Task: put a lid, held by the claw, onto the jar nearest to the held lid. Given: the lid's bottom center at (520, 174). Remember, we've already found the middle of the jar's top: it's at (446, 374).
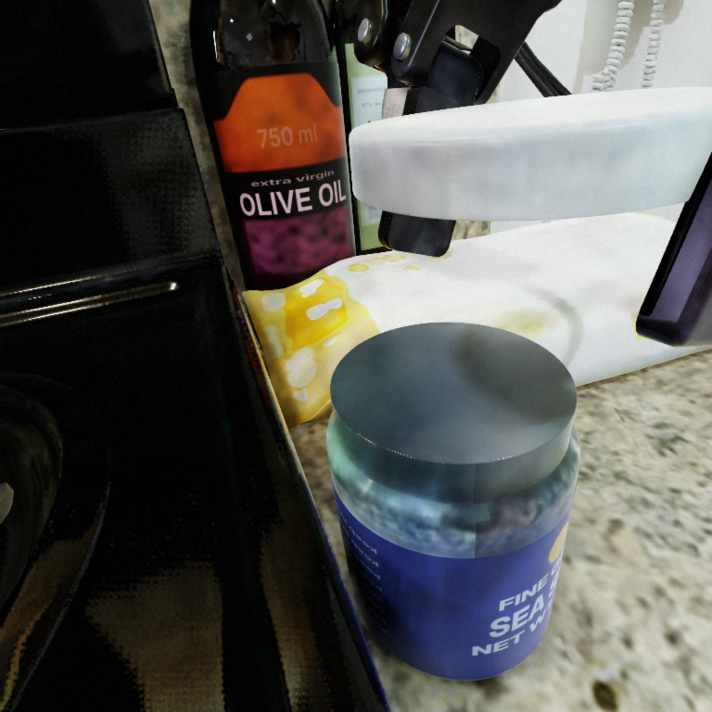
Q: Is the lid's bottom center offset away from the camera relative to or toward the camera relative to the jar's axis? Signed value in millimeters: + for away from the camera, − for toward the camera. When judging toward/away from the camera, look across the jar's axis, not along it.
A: 5
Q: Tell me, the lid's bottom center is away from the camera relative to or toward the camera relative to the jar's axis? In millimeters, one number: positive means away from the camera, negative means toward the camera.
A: 5
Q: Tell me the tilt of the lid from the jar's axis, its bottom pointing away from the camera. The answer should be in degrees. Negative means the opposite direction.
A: 0.9
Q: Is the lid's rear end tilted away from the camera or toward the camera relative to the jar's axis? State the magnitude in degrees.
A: toward, 0.9 degrees
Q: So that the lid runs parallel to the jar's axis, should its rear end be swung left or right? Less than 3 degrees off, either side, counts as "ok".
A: ok
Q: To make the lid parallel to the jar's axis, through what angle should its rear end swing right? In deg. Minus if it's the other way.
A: 0.6
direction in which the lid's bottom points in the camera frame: [0.11, 0.85, 0.52]
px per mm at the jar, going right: 4.2
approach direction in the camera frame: [0.09, 0.85, 0.51]
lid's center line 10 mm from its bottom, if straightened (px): (526, 116)
